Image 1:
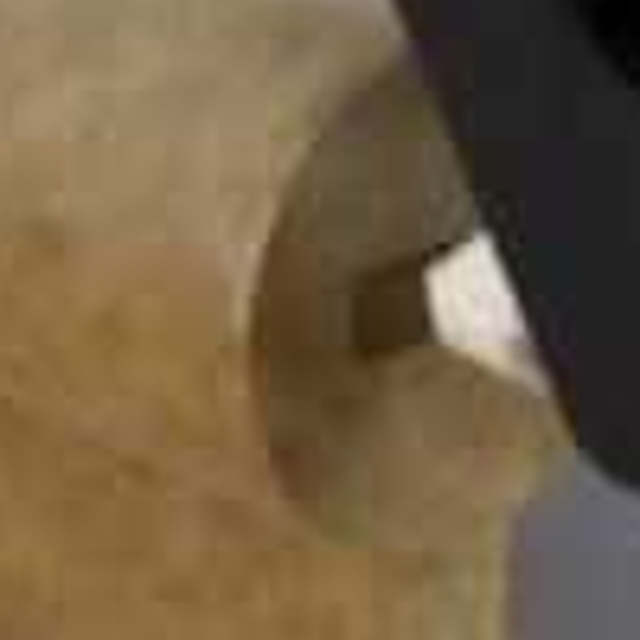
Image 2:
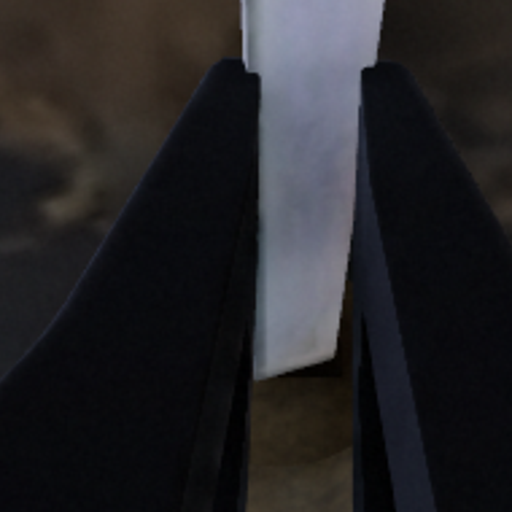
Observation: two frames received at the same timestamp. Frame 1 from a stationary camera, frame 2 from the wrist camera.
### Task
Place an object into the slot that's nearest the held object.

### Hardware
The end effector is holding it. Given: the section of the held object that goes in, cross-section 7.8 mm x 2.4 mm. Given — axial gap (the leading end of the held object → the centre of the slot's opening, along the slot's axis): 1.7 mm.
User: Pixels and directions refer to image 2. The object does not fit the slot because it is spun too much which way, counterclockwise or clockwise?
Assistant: counterclockwise

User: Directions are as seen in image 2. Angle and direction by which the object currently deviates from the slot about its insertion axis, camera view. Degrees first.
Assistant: 12° counterclockwise

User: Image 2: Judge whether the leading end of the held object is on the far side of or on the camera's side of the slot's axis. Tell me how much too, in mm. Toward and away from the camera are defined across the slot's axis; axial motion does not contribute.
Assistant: Camera's side, 1.6 mm

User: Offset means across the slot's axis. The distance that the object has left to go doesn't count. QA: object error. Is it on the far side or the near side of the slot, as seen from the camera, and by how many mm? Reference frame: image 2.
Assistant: Near side, 1.6 mm

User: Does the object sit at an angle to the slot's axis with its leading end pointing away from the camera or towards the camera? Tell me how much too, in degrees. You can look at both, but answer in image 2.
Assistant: Away, 2°

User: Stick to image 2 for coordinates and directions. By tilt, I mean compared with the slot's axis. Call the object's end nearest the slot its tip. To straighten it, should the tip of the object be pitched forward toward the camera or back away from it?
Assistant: The tip should be pitched forward toward the camera.

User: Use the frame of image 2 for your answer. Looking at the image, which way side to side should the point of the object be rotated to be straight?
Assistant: Right

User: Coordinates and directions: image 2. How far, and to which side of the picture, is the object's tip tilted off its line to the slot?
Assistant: 3° to the left

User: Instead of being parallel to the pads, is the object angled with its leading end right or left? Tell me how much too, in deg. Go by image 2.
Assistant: Left, 1°

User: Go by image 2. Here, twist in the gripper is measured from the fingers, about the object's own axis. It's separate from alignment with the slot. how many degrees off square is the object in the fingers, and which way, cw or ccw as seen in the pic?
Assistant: 11° ccw

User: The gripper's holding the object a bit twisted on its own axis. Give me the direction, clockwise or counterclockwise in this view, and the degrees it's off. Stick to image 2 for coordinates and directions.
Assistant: Counterclockwise, 11°

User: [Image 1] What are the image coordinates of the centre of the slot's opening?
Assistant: (454, 287)

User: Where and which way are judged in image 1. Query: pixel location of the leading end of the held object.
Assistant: (479, 257)

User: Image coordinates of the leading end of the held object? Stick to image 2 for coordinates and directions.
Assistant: (291, 361)

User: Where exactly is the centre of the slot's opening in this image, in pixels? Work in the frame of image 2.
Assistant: (285, 359)

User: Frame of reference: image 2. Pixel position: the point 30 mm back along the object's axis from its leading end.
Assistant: (308, 33)

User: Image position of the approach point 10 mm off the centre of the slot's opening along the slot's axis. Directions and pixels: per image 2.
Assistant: (282, 256)

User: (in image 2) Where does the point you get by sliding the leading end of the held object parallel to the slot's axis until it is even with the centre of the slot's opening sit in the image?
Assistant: (291, 378)

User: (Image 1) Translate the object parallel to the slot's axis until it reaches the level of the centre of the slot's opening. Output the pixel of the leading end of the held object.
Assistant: (441, 242)
